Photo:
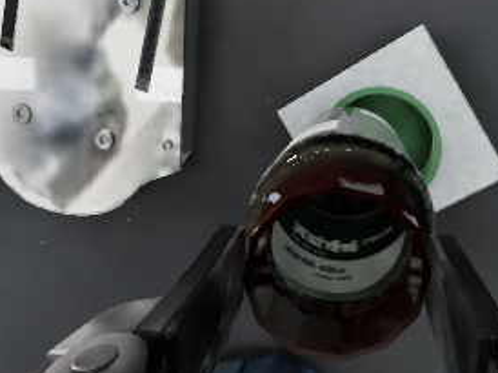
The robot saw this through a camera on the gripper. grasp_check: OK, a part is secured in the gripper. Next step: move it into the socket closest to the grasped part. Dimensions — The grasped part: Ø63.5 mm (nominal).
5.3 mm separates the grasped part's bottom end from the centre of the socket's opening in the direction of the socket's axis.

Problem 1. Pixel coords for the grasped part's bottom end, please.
(348, 159)

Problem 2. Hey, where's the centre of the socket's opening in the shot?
(379, 147)

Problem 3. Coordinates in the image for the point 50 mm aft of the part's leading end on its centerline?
(345, 189)

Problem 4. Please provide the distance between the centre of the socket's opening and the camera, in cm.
20.3 cm

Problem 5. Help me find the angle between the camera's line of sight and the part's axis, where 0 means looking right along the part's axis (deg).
15°

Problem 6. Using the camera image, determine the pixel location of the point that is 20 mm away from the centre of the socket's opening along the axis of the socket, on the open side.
(375, 155)

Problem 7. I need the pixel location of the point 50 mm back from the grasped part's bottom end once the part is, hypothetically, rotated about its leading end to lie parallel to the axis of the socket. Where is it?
(326, 186)

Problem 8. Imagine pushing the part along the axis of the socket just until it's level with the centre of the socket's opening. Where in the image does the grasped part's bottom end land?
(350, 156)

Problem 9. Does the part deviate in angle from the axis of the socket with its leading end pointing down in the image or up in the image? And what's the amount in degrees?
Up, 1°

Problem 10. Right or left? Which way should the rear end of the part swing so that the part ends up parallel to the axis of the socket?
Left

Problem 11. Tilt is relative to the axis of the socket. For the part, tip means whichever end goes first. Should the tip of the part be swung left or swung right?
It should be swung right.

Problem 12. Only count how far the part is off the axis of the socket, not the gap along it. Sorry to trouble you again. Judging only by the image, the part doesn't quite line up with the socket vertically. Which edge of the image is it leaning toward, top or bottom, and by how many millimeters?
Bottom, 6 mm
